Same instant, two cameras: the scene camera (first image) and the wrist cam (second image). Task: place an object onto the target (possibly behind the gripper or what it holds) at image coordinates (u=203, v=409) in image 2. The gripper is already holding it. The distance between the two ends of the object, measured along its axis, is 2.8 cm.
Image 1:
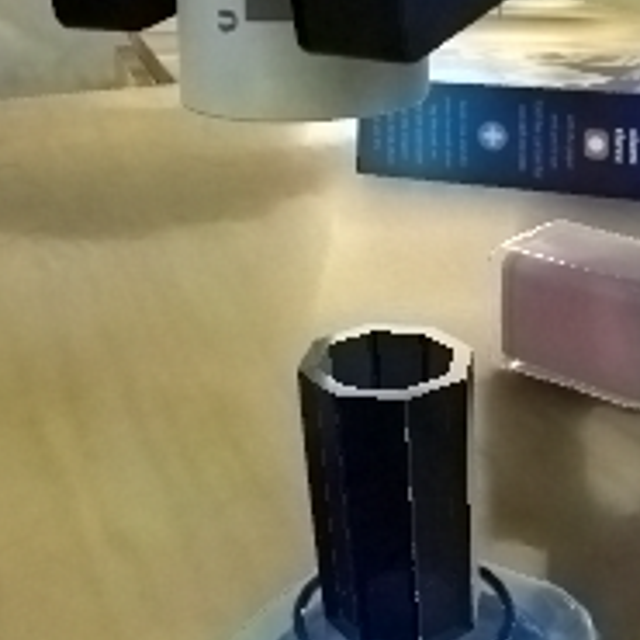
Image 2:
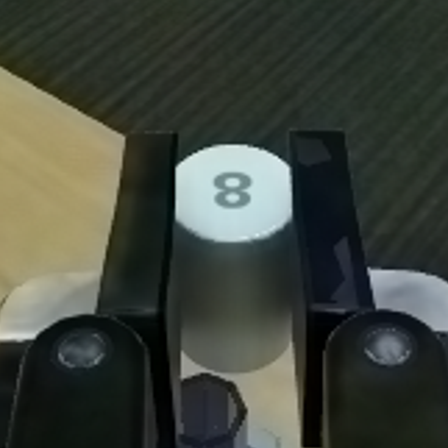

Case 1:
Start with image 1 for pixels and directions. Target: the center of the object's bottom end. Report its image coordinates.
(304, 95)
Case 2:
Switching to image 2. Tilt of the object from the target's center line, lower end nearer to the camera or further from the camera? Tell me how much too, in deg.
1 degree nearer
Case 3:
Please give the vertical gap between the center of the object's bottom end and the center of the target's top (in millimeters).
20.1
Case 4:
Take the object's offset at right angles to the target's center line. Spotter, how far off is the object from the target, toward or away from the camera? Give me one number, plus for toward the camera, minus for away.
-2.2 mm
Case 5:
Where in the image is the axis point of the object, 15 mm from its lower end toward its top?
(233, 254)
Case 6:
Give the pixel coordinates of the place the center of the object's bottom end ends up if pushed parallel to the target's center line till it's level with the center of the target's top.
(233, 396)
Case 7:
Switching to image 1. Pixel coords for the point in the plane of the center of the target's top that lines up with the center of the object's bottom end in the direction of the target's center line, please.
(317, 356)
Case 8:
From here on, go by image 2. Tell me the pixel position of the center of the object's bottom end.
(233, 321)
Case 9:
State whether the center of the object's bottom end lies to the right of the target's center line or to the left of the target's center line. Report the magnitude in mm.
4.8 mm right
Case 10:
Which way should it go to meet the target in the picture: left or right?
Left
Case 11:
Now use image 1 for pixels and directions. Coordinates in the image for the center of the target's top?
(386, 359)
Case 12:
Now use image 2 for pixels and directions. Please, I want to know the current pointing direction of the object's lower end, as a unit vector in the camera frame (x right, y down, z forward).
[0.01, 0.72, 0.69]
